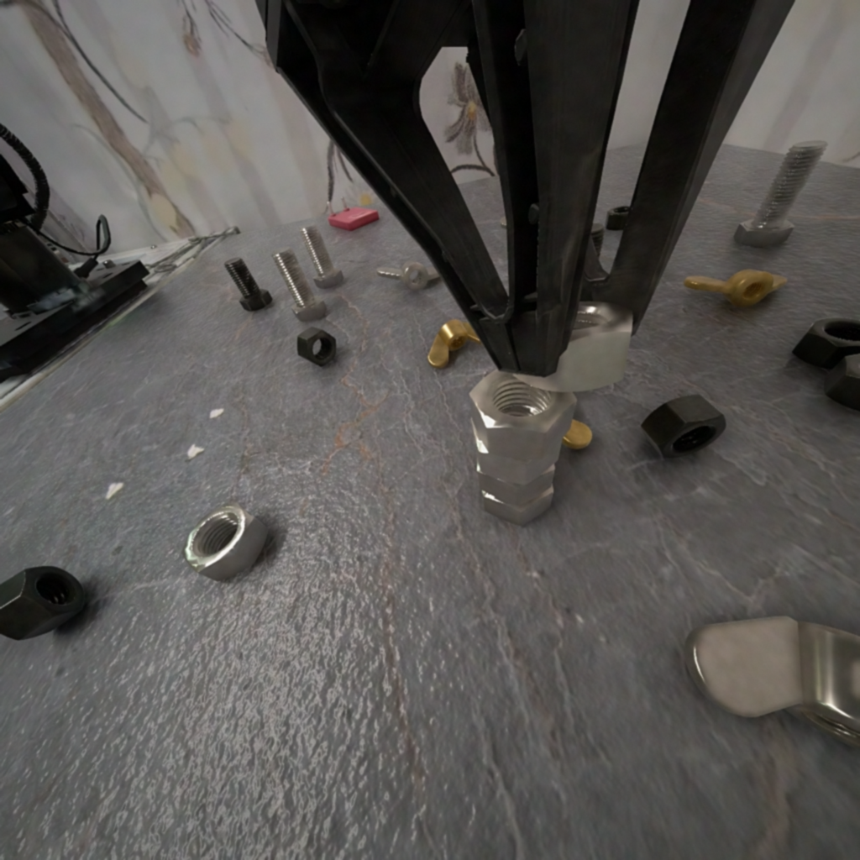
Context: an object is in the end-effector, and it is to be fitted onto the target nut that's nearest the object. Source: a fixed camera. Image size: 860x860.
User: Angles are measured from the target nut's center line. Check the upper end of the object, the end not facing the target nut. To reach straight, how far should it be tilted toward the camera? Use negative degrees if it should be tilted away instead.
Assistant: 12°
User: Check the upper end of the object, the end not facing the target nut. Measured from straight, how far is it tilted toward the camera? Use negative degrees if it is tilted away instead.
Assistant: -12°
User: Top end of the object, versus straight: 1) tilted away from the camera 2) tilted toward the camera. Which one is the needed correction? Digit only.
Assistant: 2
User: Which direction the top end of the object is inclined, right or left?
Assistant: It is inclined to the left.
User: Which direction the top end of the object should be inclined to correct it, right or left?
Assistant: It should be inclined to the right.
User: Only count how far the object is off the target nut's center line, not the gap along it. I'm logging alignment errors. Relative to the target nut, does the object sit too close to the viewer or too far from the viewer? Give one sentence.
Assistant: It sits too far from the viewer.
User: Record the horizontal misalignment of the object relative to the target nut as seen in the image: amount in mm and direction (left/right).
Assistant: 10.4 mm right
